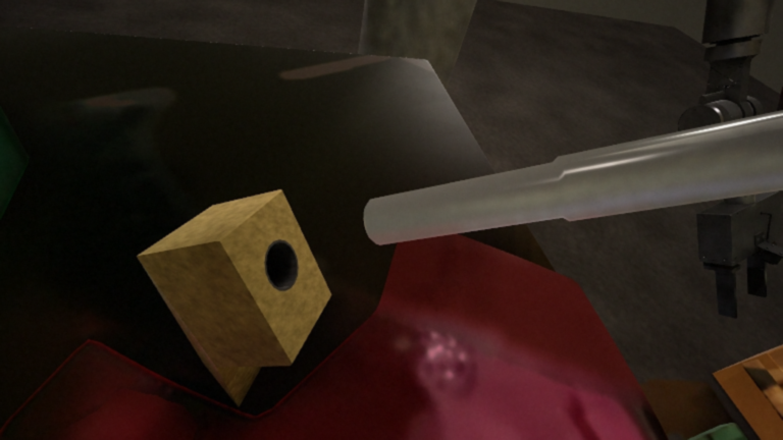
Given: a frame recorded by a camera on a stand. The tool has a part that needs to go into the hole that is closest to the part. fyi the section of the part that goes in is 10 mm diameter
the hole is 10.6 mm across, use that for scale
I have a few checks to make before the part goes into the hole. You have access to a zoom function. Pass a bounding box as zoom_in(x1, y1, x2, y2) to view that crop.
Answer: zoom_in(150, 30, 530, 410)
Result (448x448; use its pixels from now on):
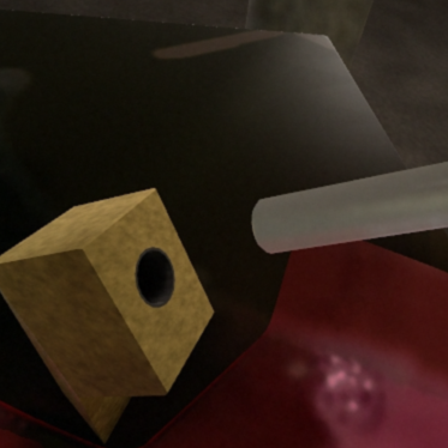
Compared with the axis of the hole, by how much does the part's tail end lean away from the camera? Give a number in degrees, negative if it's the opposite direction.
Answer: -0.2
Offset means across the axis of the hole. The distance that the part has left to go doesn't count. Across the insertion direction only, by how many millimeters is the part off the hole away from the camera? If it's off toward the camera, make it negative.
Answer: +2.7 mm
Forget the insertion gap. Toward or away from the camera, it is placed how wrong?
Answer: Too far away from the camera
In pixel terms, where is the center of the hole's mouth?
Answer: (156, 277)
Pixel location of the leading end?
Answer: (261, 226)
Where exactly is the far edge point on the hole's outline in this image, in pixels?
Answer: (172, 273)
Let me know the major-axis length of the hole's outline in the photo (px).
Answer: 55 px
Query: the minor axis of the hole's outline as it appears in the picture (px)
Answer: 35 px
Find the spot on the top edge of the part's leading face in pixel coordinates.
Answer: (257, 199)
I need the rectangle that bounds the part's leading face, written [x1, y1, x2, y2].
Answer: [249, 200, 272, 253]
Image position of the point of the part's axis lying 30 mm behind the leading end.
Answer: (436, 196)
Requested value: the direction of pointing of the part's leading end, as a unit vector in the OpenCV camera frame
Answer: [-0.92, 0.16, 0.35]
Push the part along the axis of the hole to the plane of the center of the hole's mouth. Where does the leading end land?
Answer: (160, 244)
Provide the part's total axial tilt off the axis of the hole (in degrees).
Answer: 0.3°
